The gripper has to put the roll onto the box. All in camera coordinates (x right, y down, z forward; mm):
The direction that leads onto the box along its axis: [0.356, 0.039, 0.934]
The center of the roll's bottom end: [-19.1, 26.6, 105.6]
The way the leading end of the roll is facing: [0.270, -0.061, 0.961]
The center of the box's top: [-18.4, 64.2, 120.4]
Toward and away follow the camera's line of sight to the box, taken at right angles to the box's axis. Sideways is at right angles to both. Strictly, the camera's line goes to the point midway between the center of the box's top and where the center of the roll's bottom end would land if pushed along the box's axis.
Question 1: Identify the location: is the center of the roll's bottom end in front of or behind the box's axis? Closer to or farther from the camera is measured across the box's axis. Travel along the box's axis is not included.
In front

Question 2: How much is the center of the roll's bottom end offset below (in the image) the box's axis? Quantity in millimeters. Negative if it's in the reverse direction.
-27

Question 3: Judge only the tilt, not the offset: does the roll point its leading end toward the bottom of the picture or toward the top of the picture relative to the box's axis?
Up

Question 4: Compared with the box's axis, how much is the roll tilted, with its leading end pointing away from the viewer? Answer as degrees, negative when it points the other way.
1
